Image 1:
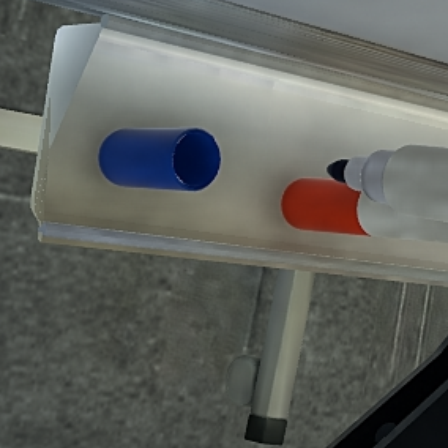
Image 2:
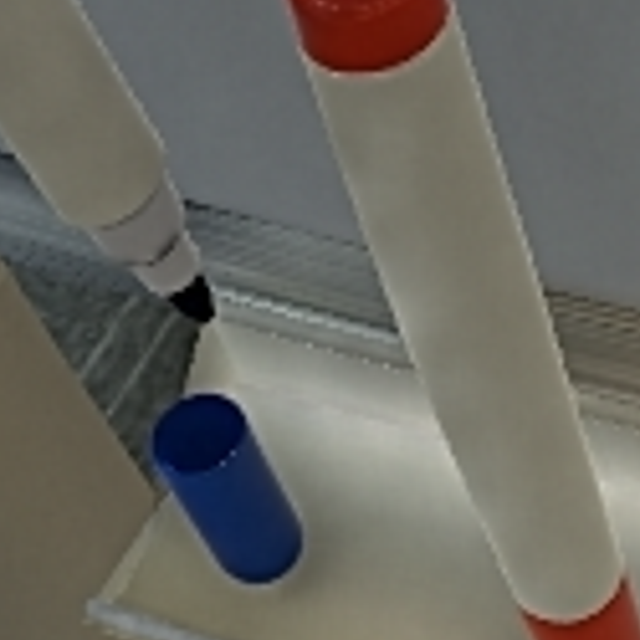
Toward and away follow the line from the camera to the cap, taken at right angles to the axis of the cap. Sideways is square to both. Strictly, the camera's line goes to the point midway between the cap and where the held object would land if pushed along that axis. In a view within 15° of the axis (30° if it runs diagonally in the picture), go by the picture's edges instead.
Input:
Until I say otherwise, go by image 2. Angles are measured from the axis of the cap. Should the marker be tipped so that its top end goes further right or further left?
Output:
right

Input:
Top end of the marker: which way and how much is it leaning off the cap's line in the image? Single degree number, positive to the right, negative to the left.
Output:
-5°

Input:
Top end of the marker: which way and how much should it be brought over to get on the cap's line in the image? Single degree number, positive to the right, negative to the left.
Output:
5°

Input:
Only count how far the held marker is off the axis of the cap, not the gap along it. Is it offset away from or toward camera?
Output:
Toward

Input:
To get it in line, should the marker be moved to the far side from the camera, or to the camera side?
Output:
To the far side from the camera, 7 mm.

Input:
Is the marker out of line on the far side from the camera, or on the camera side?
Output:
On the camera side, 7 mm.

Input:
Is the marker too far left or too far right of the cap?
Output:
right
